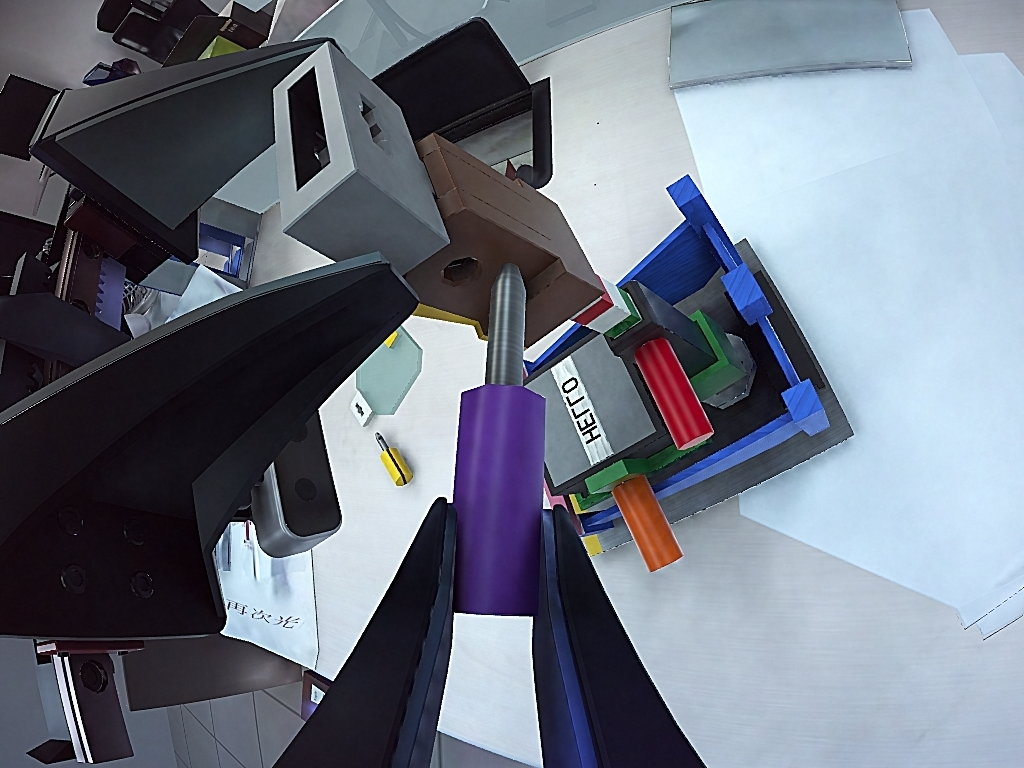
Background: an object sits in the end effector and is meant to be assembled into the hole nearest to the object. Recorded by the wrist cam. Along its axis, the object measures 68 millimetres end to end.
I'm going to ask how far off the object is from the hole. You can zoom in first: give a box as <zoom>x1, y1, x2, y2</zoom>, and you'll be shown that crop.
<zoom>400, 200, 630, 430</zoom>
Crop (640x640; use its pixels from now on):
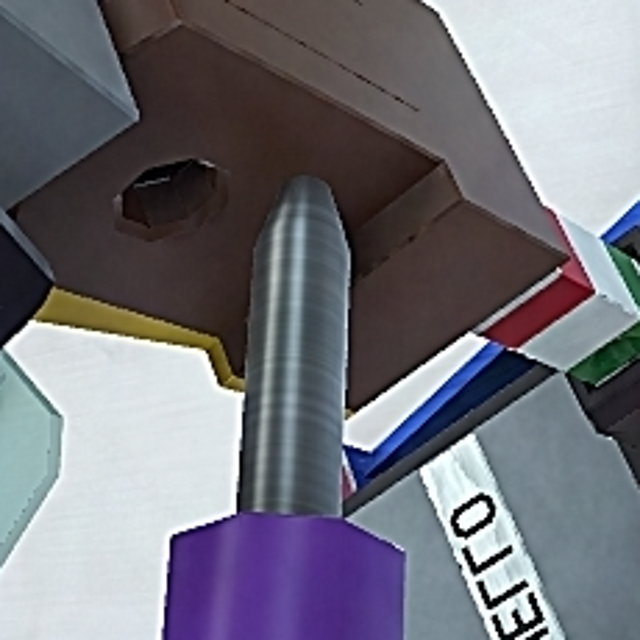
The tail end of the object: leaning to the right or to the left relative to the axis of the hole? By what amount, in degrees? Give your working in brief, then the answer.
Leading end at (305, 187)
30 mm back along its center line: (285, 558)
If it were straight, that would be at (456, 534)
The difference has a component of 167.2 px to the left
At about 15.21 px/mm, that's 167.2 / 15.21 = 11.0 mm
Its tail end leans asin(11.0 / 30) = 22° that way, so its leading end points to the right
Final answer: left, 22°
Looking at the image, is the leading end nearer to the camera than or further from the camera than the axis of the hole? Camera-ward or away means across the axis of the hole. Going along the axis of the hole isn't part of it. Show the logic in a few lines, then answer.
Leading end at (305, 187), hole at (171, 200)
Gap along the axis ≈ 2.2 mm
Pushed straight in, it lands at (295, 165)
Its miss has a component of 15.3 px further from the camera
Scale that way ≈ 7.72 px/mm
Offset = 15.3 / 7.72 = 2.0 mm
Final answer: further
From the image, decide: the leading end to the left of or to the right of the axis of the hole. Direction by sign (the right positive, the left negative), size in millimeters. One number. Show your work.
Leading end at (305, 187), hole at (171, 200)
Gap along the axis ≈ 2.2 mm
Pushed straight in, it lands at (295, 165)
Its miss has a component of 128.3 px to the right
Scale that way ≈ 13.29 px/mm
Offset = 128.3 / 13.29 = 9.7 mm
Final answer: +9.7
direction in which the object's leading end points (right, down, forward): [0.04, -0.91, 0.41]
